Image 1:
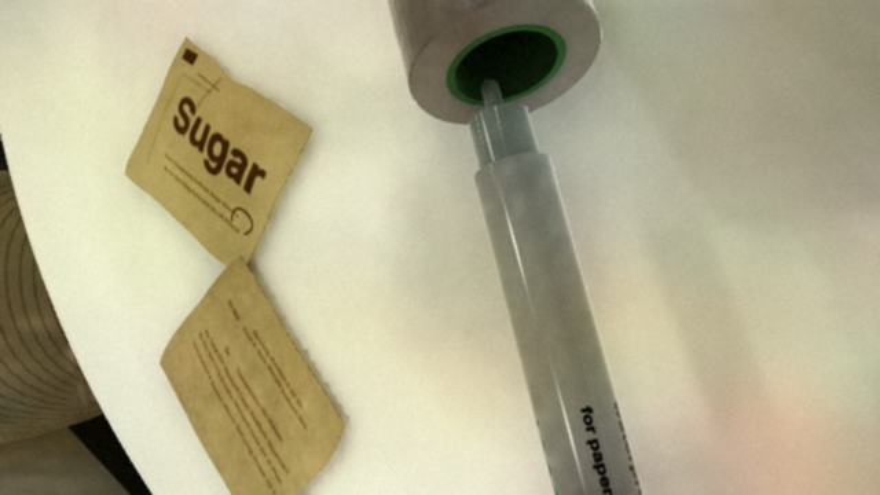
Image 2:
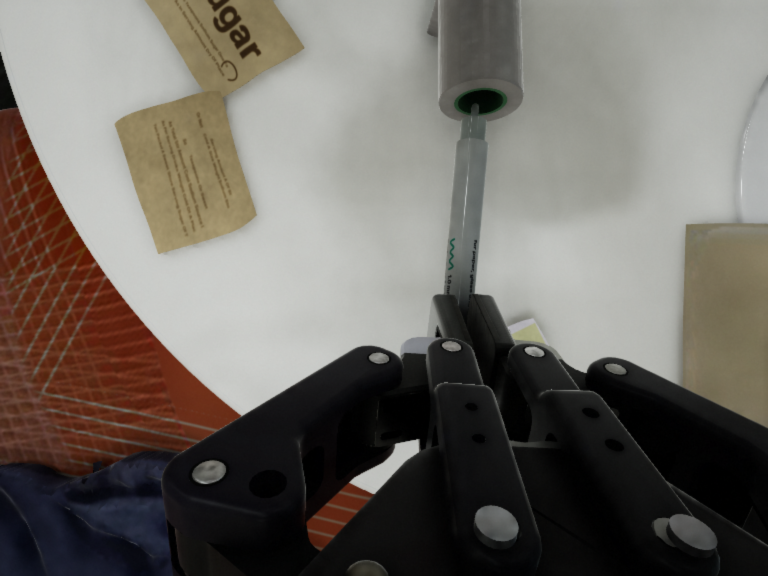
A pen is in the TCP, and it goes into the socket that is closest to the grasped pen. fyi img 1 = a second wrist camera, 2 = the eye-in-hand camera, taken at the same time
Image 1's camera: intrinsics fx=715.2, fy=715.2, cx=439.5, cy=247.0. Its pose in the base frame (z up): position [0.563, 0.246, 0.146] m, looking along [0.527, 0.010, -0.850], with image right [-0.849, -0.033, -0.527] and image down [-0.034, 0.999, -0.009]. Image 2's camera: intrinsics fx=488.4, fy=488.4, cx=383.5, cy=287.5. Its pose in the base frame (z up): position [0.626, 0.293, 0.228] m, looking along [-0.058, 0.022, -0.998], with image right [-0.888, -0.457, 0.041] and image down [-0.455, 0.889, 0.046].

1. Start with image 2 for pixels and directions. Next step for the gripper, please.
Tilt the pen's back end 6° right and 4° towards the camera, pivoting on its leading end. Move the pen 2 mm right and 3 mm away from the camera. Then push it straight in.
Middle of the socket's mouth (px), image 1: (506, 67)
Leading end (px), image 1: (487, 80)
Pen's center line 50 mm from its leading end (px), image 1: (574, 403)
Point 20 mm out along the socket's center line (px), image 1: (542, 177)
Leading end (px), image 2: (475, 103)
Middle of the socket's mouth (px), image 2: (480, 102)
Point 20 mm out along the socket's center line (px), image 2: (481, 153)
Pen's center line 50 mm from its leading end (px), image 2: (463, 238)
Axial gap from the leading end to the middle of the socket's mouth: 2 mm
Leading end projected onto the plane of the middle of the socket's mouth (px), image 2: (475, 98)
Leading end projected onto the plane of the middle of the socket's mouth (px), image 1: (484, 69)
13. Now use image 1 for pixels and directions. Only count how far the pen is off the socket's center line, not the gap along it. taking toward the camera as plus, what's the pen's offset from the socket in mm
+2 mm
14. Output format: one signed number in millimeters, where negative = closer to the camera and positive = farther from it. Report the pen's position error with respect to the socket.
-2
